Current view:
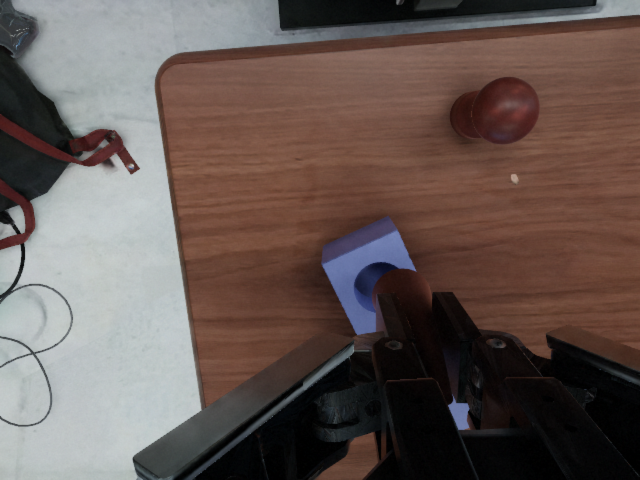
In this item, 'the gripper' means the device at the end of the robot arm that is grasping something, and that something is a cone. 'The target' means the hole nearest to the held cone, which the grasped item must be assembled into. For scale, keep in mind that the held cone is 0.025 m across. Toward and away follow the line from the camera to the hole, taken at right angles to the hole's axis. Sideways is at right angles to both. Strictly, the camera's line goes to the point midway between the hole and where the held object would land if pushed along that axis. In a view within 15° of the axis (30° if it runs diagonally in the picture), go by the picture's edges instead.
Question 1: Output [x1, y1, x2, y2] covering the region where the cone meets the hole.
[250, 170, 500, 420]
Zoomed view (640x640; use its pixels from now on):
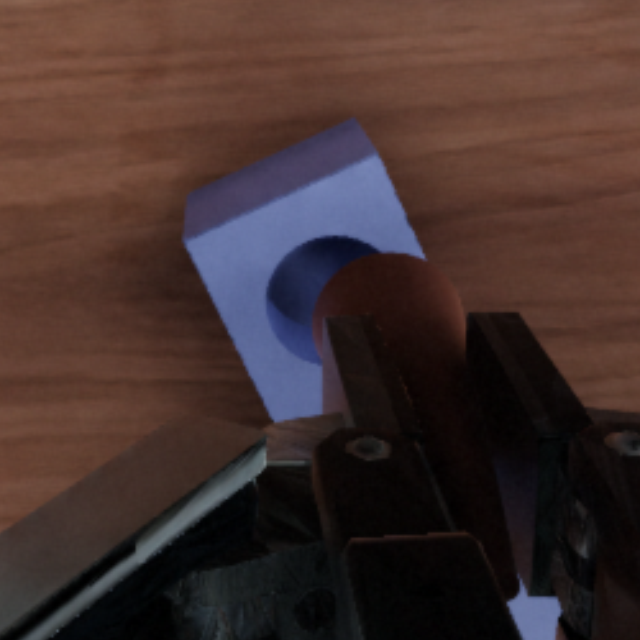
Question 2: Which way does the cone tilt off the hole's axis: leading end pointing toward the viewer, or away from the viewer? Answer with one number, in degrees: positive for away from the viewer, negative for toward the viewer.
-1
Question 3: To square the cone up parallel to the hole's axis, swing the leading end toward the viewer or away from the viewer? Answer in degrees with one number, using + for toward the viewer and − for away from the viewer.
-1
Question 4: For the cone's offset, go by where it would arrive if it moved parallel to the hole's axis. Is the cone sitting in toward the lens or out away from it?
in
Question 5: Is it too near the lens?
Yes
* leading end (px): (387, 324)
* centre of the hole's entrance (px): (334, 301)
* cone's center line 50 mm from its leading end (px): (451, 470)
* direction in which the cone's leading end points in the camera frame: [0.01, -0.24, 0.97]
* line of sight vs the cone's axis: 23 deg
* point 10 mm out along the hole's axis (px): (339, 319)
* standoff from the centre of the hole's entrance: 32.0 mm
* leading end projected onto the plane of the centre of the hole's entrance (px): (363, 266)
